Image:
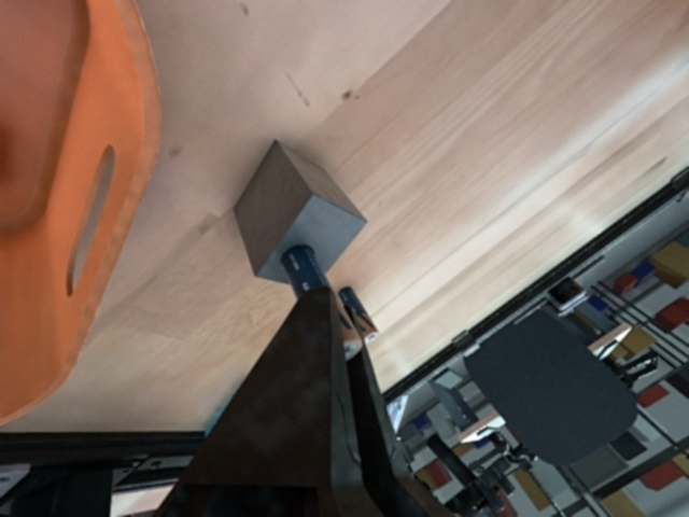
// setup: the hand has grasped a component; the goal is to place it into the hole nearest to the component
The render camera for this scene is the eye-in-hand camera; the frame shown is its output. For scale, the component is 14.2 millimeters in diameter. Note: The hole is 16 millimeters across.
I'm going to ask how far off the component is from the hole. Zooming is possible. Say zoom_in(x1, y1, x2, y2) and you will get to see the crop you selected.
zoom_in(240, 200, 350, 310)
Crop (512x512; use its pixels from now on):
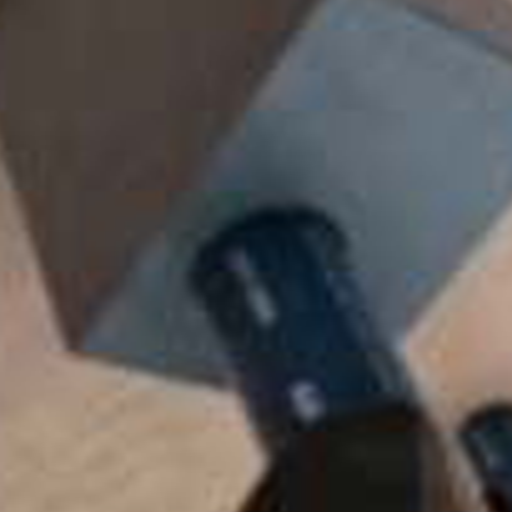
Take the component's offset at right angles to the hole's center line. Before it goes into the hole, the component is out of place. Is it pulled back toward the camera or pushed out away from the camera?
Pulled back
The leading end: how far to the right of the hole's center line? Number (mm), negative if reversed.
0.0
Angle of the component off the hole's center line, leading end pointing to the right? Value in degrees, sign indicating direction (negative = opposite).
0
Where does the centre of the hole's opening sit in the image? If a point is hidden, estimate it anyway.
(269, 272)
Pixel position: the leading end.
(264, 264)
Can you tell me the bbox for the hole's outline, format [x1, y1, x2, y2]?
[185, 204, 349, 335]
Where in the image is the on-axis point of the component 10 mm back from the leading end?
(299, 336)
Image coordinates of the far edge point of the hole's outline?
(294, 323)
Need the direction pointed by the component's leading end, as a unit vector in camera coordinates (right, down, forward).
[-0.41, -0.64, 0.64]
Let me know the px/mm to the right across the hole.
10.7
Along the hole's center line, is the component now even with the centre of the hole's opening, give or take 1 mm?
Yes
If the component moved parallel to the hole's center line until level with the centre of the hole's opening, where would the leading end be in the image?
(262, 260)
